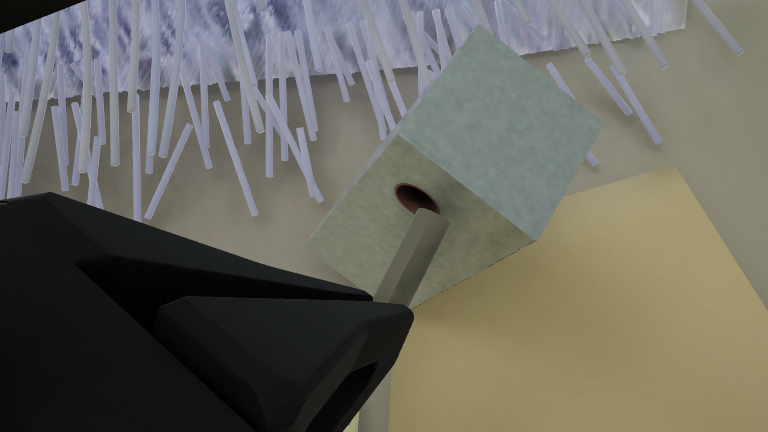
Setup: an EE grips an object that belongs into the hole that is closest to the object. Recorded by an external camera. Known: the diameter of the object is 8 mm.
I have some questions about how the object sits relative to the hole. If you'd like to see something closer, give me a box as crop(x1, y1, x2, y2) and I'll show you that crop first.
crop(330, 160, 490, 320)
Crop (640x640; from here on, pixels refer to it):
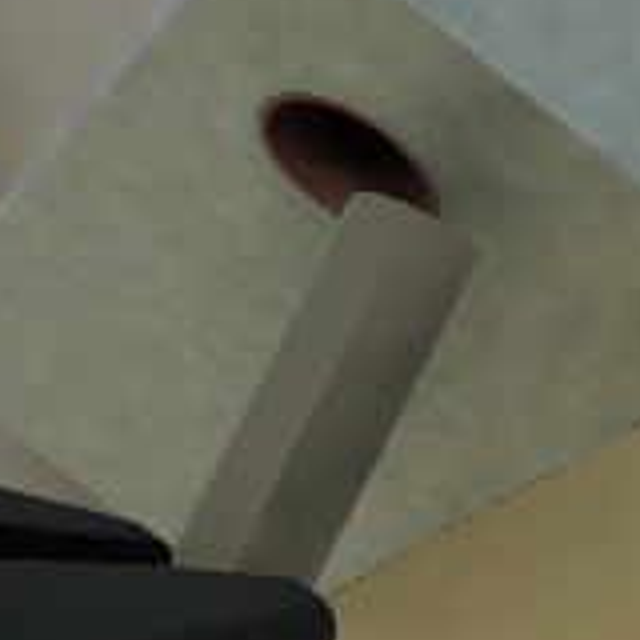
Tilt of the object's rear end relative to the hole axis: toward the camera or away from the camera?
away
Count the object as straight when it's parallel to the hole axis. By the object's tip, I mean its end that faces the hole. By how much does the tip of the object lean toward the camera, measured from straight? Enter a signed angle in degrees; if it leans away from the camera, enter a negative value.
16°
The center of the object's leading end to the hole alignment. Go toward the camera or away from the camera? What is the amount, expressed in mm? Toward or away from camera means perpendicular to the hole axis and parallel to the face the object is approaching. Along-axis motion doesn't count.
away, 4.7 mm
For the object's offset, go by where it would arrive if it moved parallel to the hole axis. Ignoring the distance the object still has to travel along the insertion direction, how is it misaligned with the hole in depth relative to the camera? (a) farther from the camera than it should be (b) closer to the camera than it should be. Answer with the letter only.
b
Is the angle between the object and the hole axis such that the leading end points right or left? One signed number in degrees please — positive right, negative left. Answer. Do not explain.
-7
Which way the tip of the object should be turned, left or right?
It should be turned to the right.
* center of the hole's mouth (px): [347, 165]
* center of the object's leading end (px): [418, 223]
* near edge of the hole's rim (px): [371, 126]
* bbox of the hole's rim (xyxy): [267, 100, 427, 228]
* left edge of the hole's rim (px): [269, 113]
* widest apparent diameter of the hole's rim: 186 px
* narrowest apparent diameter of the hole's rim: 88 px
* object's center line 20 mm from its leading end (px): [258, 539]
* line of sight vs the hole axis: 62°
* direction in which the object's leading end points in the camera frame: [0.45, -0.87, 0.17]
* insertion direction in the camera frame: [0.52, -0.73, 0.44]
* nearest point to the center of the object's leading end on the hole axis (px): [320, 203]
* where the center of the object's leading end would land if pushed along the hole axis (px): [444, 183]
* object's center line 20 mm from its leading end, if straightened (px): [236, 497]
